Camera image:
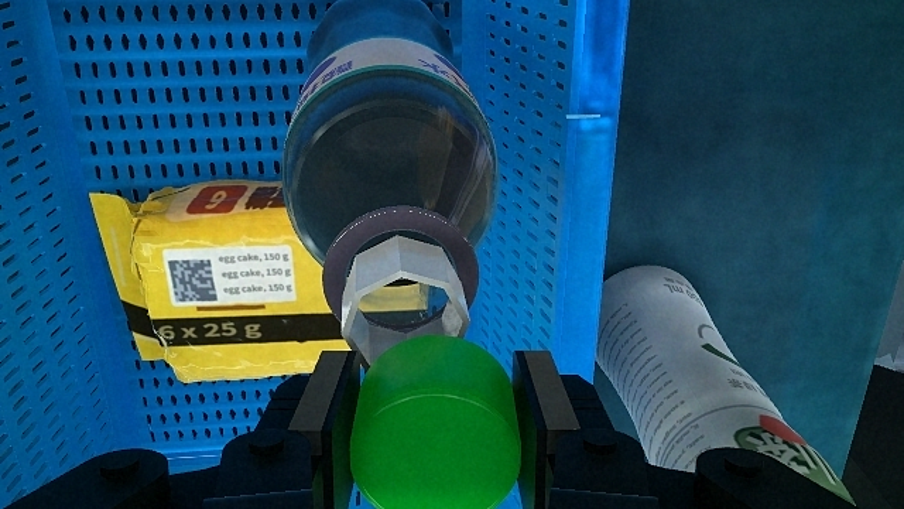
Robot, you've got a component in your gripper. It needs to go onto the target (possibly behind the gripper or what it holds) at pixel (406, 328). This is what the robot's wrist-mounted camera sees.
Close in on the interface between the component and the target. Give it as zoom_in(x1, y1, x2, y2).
zoom_in(240, 199, 550, 509)
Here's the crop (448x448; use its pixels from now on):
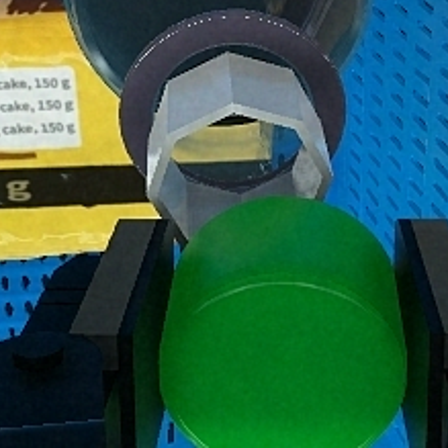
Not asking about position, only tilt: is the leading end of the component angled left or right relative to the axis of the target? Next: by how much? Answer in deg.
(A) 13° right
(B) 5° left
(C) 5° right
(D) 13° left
C
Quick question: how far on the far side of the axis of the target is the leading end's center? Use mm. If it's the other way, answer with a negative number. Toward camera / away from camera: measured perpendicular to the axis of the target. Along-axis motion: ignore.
14.1
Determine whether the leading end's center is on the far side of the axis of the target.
Yes
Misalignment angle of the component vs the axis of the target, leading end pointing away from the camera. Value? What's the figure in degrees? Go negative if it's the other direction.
5
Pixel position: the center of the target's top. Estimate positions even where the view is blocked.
(240, 186)
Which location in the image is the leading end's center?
(284, 297)
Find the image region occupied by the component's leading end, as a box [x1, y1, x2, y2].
[171, 196, 396, 390]
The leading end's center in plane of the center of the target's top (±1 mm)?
No
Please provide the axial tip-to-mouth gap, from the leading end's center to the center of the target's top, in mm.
6.8 mm
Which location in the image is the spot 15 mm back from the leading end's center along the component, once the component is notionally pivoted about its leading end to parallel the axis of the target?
(294, 370)
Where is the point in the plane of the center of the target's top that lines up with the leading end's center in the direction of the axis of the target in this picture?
(280, 267)
